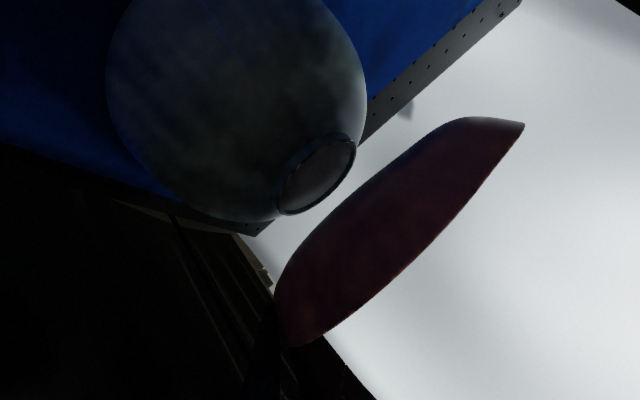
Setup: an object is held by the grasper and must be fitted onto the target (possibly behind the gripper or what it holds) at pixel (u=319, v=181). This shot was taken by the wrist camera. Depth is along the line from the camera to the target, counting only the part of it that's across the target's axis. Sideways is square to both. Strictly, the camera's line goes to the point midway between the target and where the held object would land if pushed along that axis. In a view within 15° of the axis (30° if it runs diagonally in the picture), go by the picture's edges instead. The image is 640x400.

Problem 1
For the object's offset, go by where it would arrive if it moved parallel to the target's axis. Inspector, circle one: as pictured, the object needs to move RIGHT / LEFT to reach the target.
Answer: Left
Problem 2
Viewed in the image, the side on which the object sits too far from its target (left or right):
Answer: Right
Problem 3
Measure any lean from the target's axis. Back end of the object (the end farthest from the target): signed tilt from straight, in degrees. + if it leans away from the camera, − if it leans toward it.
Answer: 8.9°
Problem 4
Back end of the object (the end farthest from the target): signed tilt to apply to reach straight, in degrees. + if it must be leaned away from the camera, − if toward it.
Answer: -8.9°
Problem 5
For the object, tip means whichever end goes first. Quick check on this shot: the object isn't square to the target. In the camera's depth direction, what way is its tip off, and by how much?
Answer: Toward the camera, 8.9°
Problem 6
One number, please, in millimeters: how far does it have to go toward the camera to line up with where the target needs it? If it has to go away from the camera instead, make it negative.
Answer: +4.4 mm
